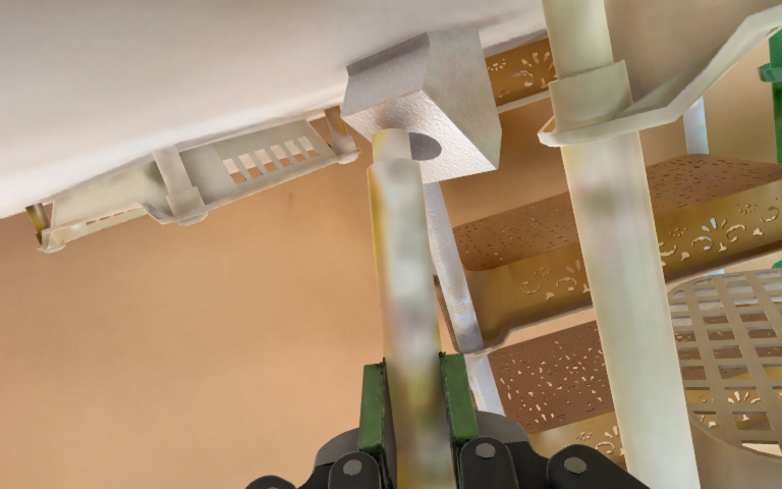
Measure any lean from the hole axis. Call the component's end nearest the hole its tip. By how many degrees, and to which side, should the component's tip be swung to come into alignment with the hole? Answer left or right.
15 degrees, right
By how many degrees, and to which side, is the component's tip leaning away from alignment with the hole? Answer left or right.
15 degrees, left
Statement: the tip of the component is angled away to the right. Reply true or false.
false
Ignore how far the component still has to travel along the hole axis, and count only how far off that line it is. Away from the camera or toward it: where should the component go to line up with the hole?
Away from it
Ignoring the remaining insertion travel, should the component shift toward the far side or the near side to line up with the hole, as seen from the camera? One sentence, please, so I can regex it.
It should shift toward the far side.
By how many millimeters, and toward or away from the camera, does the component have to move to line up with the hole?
12 mm away from the camera.
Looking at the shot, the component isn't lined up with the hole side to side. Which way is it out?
Left
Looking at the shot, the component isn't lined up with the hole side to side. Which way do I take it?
Right
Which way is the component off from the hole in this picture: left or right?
left
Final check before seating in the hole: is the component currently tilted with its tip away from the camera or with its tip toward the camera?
It is tilted with its tip 9° toward the camera.
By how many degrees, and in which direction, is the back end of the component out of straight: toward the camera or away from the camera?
9°, away from the camera
